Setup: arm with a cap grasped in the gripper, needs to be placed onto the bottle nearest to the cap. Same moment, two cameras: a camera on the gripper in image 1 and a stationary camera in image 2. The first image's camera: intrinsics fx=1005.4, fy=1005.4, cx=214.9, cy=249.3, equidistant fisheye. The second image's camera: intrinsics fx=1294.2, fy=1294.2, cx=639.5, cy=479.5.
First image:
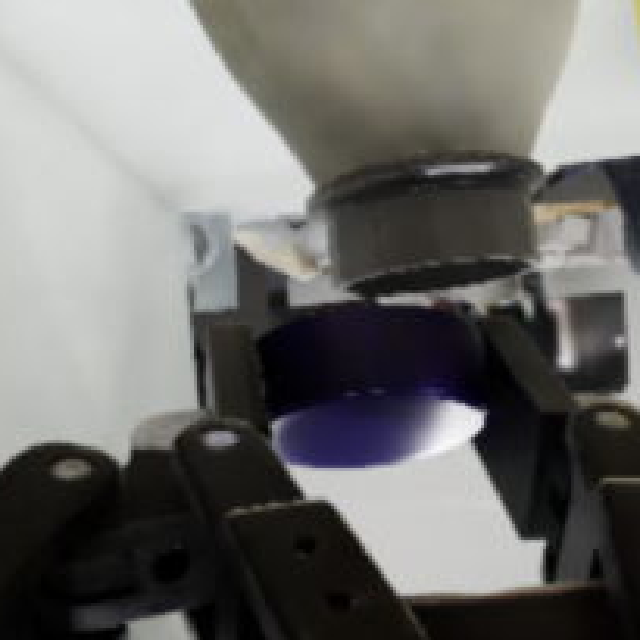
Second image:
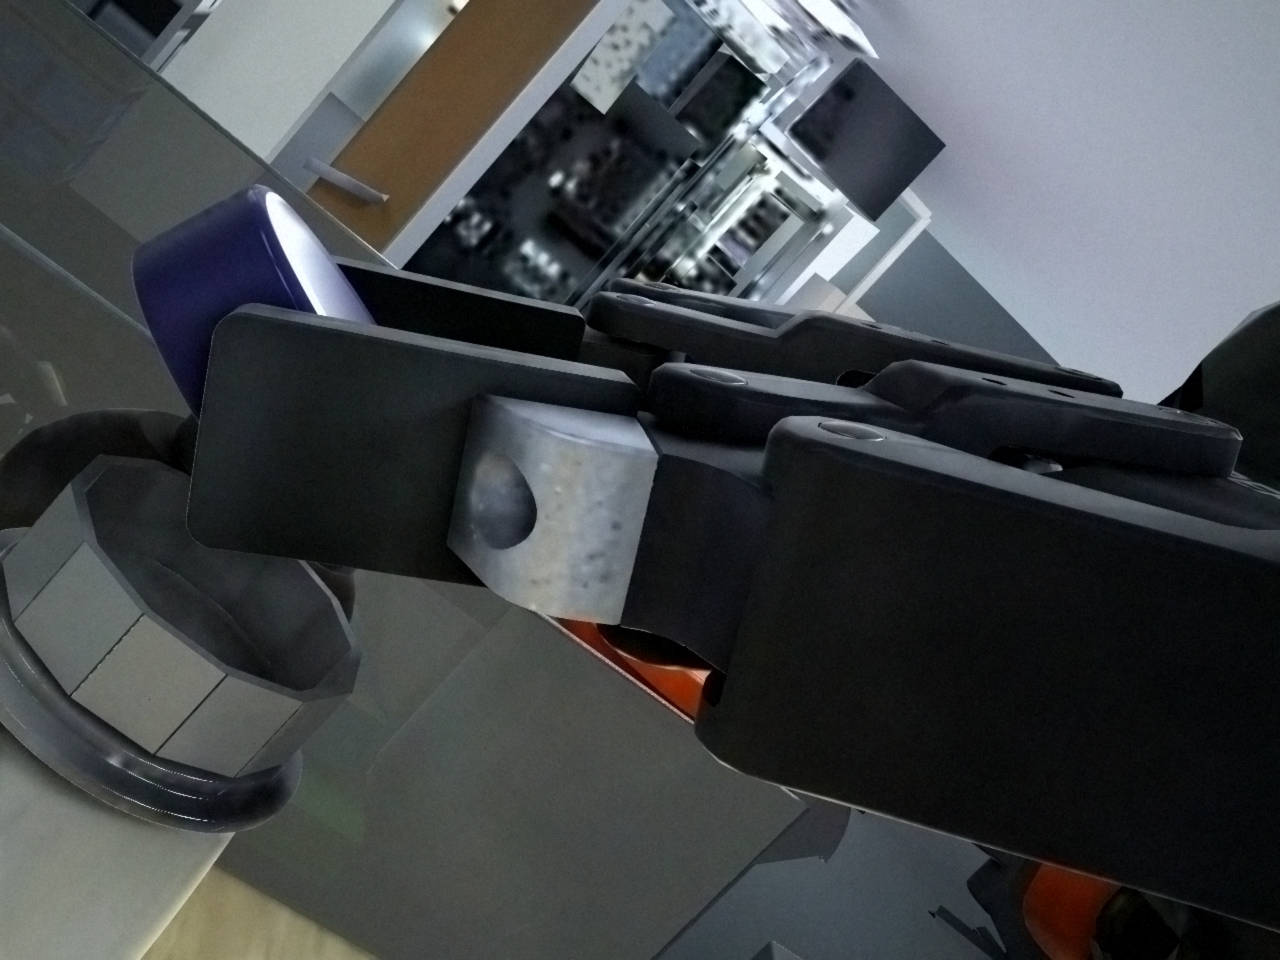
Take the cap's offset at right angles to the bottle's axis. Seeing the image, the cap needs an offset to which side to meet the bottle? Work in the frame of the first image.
The right
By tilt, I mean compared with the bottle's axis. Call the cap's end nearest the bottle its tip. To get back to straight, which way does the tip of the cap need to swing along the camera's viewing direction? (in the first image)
Toward the camera
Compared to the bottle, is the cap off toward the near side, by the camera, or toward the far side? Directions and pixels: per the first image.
Toward the far side, 4.8 mm.
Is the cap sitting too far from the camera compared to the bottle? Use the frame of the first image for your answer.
Yes
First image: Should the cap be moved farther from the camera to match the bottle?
No
